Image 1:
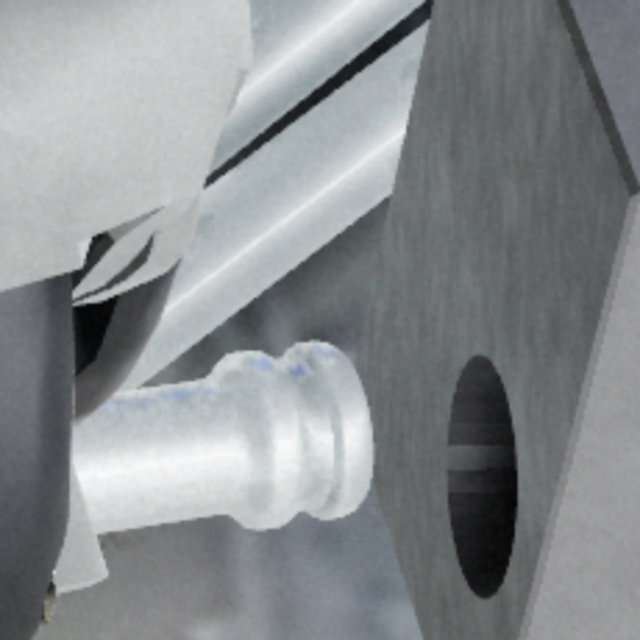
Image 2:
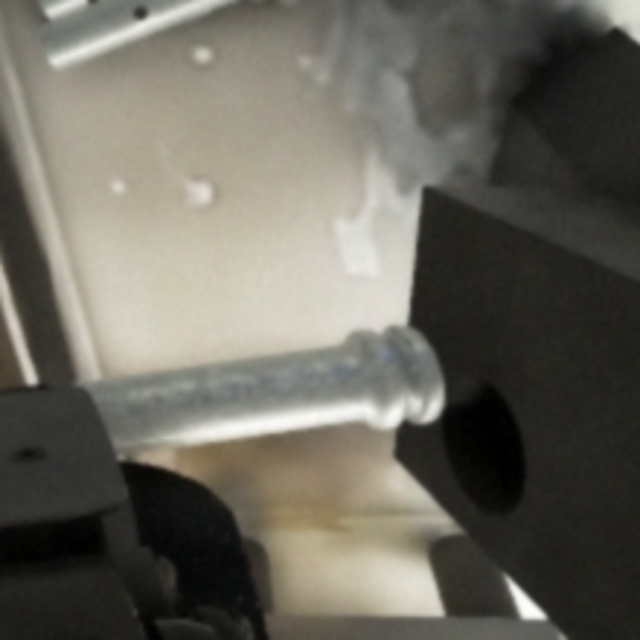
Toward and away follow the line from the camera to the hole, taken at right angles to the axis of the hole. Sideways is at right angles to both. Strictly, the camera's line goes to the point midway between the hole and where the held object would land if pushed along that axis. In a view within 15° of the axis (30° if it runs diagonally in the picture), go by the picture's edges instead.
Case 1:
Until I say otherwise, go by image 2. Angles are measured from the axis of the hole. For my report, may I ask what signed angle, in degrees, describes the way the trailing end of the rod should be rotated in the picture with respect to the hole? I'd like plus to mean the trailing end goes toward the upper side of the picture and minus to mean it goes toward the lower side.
+8°
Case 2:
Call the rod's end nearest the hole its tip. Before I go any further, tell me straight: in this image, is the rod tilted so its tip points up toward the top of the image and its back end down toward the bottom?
Yes
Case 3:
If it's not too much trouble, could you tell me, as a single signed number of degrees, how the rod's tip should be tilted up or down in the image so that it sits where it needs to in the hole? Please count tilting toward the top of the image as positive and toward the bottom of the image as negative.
-8°
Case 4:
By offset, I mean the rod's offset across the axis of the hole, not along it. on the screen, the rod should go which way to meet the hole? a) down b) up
a
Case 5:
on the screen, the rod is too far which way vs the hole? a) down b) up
b
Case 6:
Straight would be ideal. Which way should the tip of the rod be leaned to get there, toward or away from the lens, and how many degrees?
Away from the lens, 5°
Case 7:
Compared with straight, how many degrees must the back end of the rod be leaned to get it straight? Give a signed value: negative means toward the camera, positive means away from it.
-5°
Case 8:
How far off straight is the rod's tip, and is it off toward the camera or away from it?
5°, toward the camera
